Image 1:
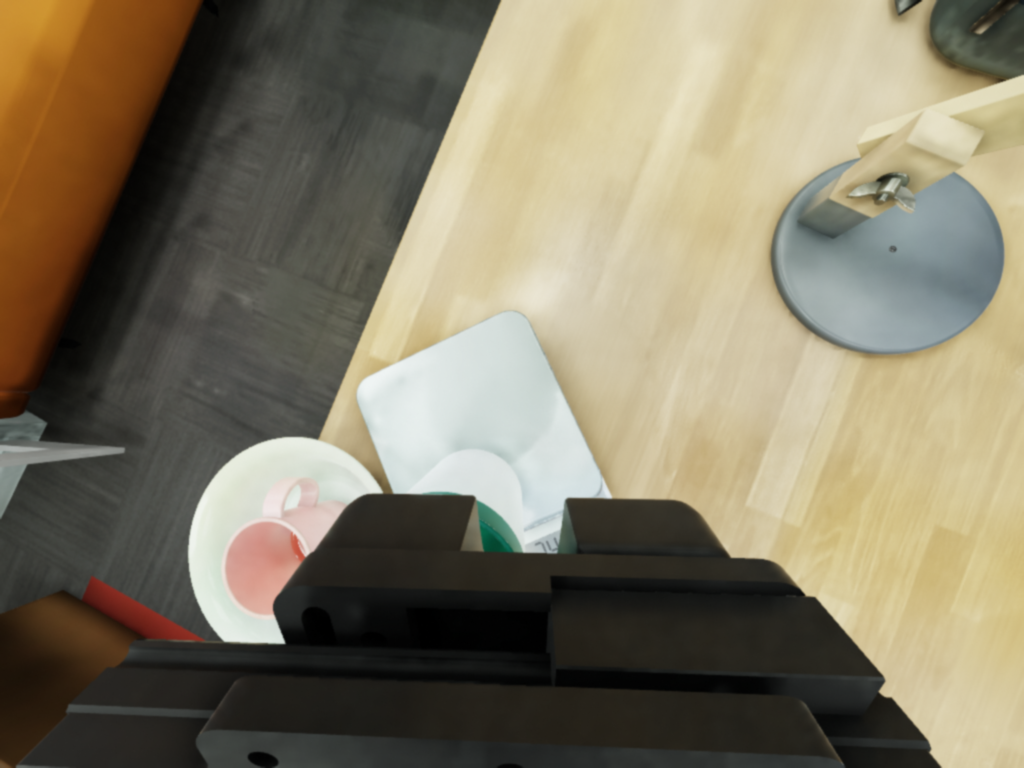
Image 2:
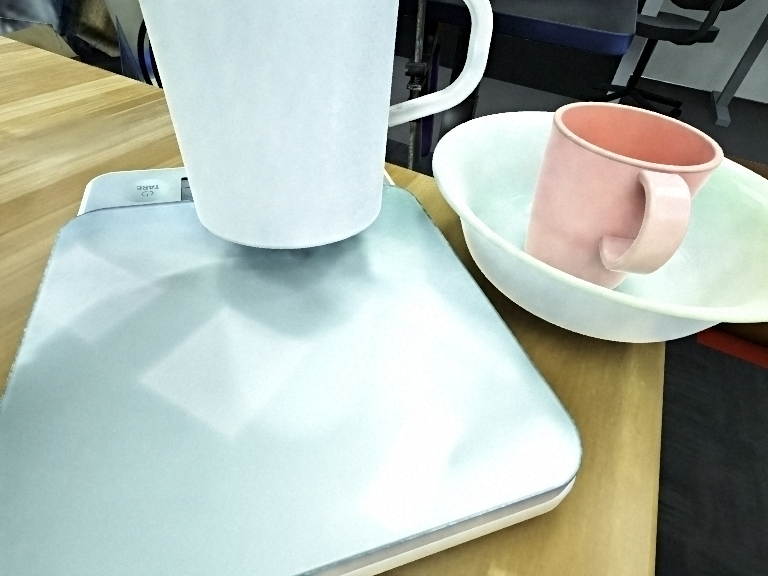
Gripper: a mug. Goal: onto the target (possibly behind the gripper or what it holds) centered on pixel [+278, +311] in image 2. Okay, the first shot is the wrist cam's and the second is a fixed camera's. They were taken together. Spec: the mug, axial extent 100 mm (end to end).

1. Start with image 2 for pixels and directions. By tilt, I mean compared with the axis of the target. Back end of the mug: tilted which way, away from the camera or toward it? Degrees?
Away from the camera, 8°
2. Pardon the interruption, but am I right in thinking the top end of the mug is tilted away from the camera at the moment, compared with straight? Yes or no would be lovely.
Yes
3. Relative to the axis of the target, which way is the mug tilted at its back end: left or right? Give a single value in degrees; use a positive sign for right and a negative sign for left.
-1
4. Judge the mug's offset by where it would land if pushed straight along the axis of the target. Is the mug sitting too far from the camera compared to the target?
Yes
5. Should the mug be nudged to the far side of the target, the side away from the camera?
No
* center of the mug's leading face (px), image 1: (474, 495)
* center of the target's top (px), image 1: (473, 436)
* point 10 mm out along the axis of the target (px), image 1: (470, 438)
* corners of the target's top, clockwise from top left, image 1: (348, 384), (520, 301), (611, 494), (424, 574)
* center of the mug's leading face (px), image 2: (292, 207)
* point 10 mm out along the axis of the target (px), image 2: (276, 289)
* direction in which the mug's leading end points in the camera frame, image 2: [-0.04, 0.82, 0.57]
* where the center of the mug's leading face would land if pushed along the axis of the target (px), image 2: (294, 241)
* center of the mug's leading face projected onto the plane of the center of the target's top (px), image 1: (478, 489)
